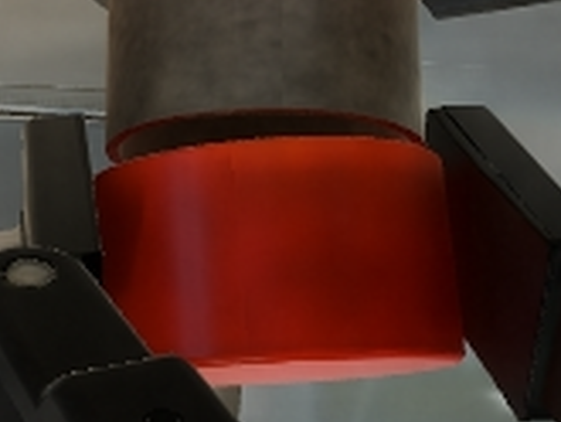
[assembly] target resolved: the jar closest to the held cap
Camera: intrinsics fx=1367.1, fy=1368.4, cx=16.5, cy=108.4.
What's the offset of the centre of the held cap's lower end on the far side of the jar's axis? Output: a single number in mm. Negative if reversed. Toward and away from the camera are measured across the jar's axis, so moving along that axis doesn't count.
+2.3
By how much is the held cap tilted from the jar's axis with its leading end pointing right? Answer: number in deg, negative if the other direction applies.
-4
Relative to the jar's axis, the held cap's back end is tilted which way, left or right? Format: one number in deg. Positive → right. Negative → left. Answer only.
+4
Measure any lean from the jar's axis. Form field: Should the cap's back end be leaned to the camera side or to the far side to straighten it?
The back end should be leaned 2° to the camera side.
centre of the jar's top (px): (262, 152)
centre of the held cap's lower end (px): (258, 177)
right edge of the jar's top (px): (426, 150)
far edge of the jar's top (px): (262, 188)
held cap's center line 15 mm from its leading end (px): (269, 301)
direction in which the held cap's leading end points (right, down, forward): [-0.04, -0.97, 0.26]
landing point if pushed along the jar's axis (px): (258, 157)
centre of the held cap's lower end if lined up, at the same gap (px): (262, 172)
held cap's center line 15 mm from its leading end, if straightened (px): (260, 301)
